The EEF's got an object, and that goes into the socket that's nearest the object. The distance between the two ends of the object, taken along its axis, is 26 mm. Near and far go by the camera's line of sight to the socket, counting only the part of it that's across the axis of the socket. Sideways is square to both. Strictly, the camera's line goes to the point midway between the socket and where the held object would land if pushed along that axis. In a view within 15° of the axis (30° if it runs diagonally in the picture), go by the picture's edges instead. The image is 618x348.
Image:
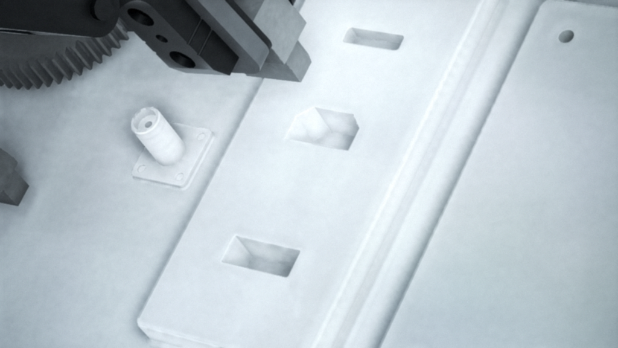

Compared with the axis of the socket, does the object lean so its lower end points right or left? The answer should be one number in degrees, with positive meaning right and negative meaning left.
+2.7
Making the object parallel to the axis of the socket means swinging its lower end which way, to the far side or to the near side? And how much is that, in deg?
Far side, 4.1°
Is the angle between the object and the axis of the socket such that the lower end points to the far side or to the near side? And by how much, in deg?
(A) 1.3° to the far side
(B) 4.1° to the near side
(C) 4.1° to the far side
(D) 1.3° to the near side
B
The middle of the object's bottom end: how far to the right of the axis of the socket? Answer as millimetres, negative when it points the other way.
0
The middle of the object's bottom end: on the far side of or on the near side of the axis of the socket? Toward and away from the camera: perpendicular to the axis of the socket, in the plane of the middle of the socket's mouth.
Far side
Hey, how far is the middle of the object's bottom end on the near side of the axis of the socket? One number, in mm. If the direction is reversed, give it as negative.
-2
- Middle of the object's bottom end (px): (280, 65)
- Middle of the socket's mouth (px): (324, 127)
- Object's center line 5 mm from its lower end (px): (270, 52)
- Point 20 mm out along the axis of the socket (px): (292, 80)
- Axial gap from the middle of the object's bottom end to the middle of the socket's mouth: 25 mm
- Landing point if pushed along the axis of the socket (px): (320, 123)
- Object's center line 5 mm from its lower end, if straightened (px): (272, 53)
